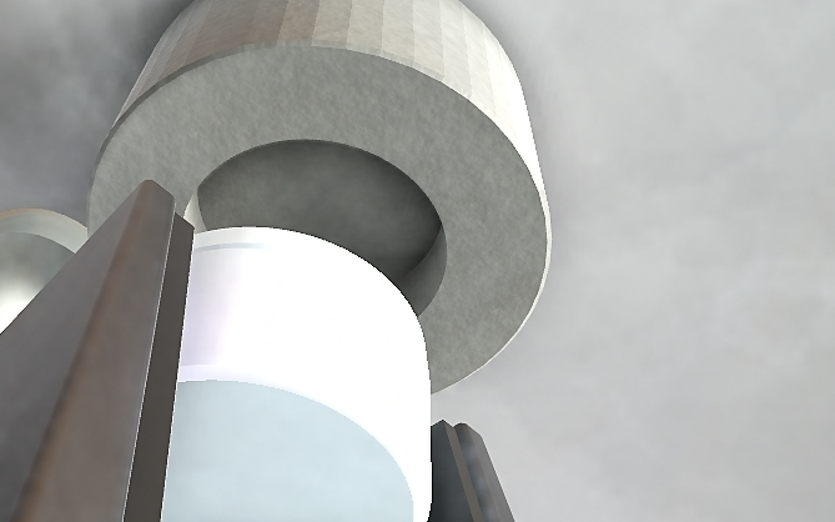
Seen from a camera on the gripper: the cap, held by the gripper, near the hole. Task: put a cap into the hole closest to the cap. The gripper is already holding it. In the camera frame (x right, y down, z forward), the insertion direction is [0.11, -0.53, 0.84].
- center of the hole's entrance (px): [312, 252]
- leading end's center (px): [265, 355]
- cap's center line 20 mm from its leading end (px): [238, 501]
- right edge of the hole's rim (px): [444, 275]
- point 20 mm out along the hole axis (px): [298, 350]
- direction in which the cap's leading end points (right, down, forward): [0.11, -0.52, 0.85]
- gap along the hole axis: 28 mm
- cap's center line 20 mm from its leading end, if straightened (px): [237, 502]
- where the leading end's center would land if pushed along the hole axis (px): [291, 213]
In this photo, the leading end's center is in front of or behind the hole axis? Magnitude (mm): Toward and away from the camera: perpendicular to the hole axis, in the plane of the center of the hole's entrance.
in front, 7 mm
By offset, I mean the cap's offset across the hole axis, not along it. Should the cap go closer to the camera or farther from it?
Farther
